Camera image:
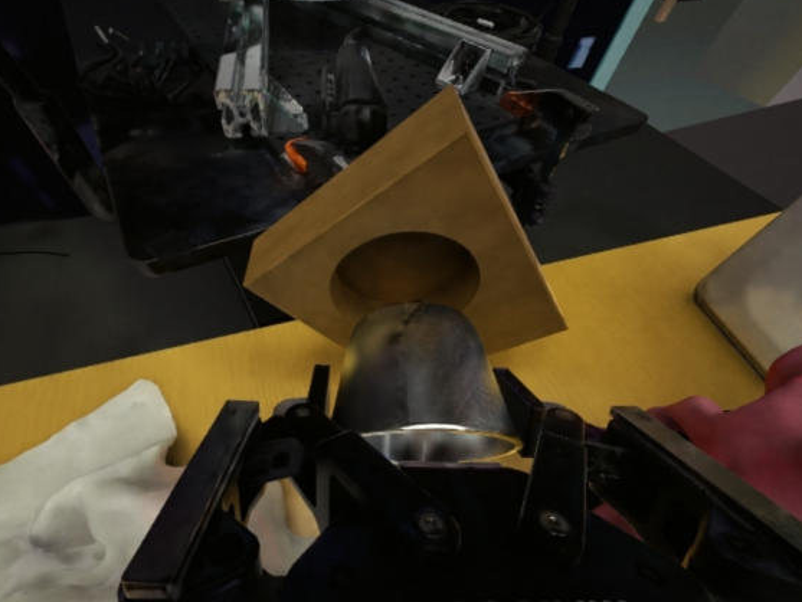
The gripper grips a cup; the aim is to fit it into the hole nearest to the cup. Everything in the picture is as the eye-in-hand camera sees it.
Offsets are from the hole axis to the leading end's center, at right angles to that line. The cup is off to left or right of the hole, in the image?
Right

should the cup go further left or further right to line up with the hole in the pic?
further left
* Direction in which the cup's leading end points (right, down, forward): [0.01, -0.89, 0.46]
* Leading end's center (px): (411, 332)
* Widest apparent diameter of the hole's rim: 151 px
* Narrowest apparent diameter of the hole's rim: 100 px
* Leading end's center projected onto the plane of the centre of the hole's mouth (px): (409, 316)
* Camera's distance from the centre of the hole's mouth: 15.9 cm
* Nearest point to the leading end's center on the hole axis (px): (405, 308)

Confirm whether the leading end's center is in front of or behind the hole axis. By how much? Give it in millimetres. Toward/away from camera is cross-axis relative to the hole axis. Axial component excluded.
Behind, 19.3 mm

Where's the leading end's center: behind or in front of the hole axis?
Behind

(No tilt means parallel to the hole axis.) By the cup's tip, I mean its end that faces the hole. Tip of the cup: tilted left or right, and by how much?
Right by 2.1°

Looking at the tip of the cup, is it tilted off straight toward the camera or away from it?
Toward
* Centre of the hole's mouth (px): (403, 291)
